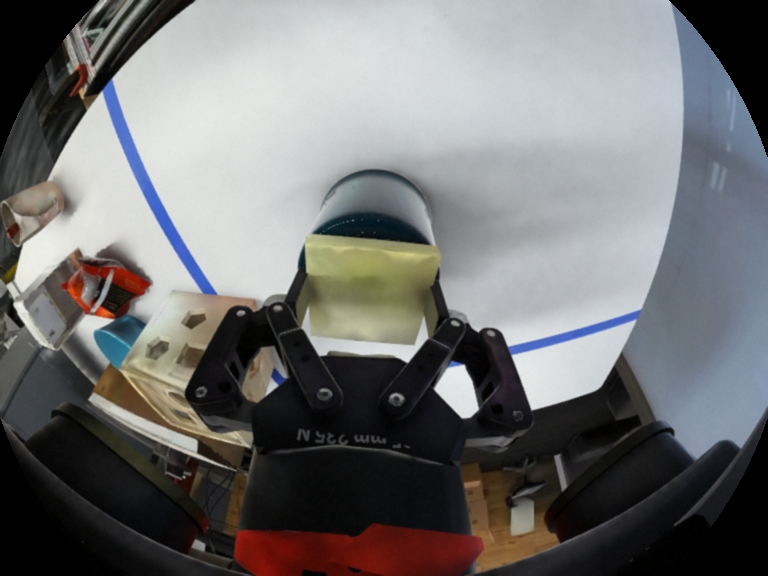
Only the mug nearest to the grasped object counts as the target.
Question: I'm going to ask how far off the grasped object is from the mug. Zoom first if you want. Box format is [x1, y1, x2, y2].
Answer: [220, 130, 470, 380]
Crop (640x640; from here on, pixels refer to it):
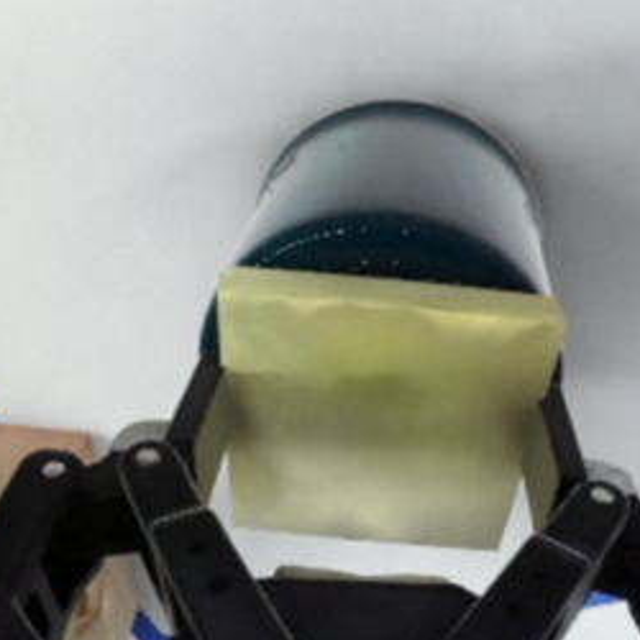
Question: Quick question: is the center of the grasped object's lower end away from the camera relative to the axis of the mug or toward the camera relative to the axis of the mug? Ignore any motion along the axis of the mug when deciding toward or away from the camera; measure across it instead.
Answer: Away
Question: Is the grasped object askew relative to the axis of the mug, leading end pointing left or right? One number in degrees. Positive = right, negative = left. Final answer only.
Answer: -0.3
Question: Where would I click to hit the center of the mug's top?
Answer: (377, 391)
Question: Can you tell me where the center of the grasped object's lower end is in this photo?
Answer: (375, 411)
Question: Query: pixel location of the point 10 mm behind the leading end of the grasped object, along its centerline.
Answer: (372, 437)
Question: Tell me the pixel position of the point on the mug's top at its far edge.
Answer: (363, 514)
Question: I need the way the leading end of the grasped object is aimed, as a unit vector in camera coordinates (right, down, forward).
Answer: [0.02, -0.62, 0.78]
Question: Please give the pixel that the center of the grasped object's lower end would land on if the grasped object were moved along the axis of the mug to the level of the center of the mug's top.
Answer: (376, 405)
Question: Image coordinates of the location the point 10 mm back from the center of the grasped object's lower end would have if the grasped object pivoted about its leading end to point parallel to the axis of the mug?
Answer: (372, 437)
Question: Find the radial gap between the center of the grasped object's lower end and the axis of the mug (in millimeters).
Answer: 4.4
